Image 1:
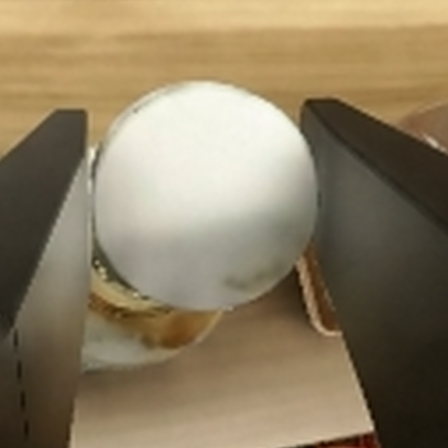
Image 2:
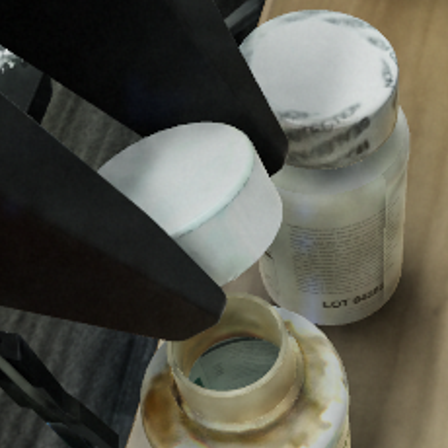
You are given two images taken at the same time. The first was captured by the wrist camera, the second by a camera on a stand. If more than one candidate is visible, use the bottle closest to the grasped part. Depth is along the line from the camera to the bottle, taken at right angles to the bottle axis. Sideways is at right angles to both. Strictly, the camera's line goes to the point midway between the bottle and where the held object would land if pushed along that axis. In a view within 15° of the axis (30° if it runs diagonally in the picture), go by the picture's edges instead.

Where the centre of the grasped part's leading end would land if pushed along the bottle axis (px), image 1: [150, 230]
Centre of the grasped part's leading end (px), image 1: [197, 190]
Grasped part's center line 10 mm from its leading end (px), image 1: [205, 200]
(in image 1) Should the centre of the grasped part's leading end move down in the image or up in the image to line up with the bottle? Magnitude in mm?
Down, 0.3 mm
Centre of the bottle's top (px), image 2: [227, 341]
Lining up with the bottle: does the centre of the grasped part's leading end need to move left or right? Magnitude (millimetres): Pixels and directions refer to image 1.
Right, 0.2 mm
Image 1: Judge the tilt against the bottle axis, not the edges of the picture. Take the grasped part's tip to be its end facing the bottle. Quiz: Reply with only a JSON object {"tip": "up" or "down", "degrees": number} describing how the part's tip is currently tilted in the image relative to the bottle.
{"tip": "up", "degrees": 19}
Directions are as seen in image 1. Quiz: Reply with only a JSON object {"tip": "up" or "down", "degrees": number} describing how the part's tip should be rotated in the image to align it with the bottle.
{"tip": "down", "degrees": 19}
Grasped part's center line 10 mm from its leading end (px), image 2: [163, 183]
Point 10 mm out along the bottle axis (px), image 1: [164, 221]
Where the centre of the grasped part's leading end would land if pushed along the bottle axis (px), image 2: [229, 341]
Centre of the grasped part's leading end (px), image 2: [195, 238]
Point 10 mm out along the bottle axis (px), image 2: [217, 312]
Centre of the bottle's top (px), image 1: [151, 232]
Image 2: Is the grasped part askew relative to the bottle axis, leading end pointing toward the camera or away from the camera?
Toward
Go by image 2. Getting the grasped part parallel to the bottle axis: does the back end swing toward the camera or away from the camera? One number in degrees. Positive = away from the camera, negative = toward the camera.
-18
